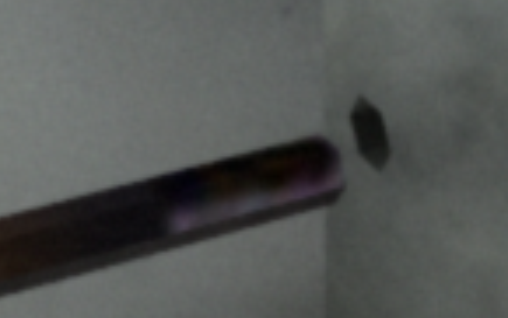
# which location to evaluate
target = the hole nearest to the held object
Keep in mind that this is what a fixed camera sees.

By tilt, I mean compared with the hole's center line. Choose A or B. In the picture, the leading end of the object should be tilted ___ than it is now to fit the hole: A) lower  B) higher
B
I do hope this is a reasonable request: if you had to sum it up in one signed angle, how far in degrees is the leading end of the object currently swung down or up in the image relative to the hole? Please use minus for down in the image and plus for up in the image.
-3°
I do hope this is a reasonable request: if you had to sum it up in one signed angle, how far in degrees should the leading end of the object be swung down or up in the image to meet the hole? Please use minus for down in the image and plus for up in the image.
+3°
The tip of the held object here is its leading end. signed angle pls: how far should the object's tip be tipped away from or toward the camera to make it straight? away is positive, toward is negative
-3°
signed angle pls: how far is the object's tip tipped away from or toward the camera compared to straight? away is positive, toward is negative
+3°
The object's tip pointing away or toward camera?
away
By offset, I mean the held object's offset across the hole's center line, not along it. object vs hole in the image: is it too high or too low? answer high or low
low
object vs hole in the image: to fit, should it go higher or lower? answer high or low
high
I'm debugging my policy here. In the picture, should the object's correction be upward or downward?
Upward
